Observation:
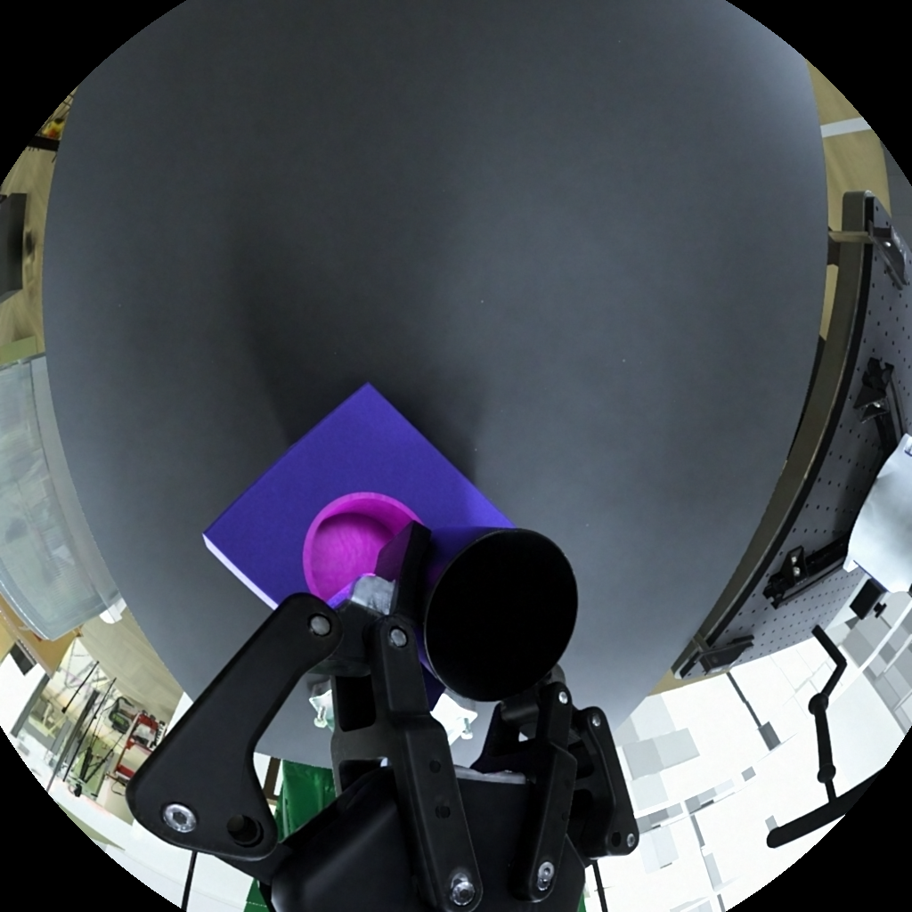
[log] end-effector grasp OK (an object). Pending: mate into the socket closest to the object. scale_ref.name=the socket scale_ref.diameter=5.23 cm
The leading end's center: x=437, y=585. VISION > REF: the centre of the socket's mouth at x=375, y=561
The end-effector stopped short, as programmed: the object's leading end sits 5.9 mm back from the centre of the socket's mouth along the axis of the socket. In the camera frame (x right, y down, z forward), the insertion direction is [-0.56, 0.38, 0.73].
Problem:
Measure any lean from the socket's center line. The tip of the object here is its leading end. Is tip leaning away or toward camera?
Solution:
away
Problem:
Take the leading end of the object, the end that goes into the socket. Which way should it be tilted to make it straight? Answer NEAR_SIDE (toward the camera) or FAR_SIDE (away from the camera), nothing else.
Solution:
NEAR_SIDE
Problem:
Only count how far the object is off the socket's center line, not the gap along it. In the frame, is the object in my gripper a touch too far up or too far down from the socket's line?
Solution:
down
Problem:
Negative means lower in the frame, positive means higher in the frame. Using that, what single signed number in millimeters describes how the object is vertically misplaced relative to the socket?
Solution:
-15.6 mm
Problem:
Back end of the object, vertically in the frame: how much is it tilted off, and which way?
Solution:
14°, down
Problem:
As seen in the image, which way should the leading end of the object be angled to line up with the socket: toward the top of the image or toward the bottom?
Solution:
bottom
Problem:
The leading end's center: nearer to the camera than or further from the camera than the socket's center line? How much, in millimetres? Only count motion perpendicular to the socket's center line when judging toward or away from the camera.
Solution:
21.1 mm further
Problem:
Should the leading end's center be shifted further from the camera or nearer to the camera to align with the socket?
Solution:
Nearer
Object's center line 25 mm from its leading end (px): x=465, y=599
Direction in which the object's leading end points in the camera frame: [-0.43, 0.13, 0.89]
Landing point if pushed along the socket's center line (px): x=429, y=587
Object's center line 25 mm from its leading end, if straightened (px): x=474, y=578
